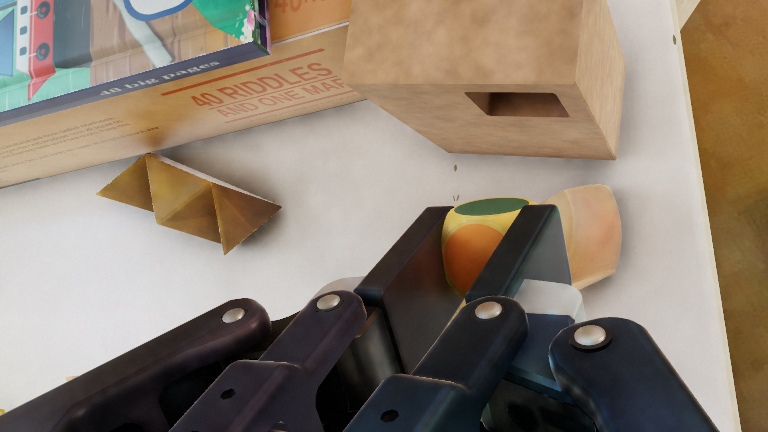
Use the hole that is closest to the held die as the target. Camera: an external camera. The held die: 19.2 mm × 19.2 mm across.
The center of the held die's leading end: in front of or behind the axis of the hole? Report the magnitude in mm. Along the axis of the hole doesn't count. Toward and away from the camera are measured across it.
In front, 4.0 mm
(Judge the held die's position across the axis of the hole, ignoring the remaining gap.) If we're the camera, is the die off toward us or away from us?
toward us
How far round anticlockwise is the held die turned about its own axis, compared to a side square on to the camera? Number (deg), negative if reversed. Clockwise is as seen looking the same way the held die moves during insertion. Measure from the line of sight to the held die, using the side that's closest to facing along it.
22
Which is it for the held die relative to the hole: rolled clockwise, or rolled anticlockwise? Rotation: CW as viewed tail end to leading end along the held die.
Anticlockwise
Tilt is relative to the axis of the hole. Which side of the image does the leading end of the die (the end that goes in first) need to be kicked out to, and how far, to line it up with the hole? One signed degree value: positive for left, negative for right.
-12°
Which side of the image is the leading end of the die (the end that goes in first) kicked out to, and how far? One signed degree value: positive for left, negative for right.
12°
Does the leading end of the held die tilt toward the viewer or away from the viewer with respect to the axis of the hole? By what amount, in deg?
Toward, 20°
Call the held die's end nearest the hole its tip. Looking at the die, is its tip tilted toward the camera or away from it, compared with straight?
toward
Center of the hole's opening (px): (518, 105)
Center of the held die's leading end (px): (491, 206)
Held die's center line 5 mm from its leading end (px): (493, 228)
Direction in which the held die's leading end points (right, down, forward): [-0.13, -0.97, -0.22]
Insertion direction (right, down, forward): [0.13, -0.99, 0.09]
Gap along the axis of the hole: 24.2 mm
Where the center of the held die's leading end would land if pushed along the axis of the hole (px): (503, 99)
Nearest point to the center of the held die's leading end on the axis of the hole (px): (506, 210)
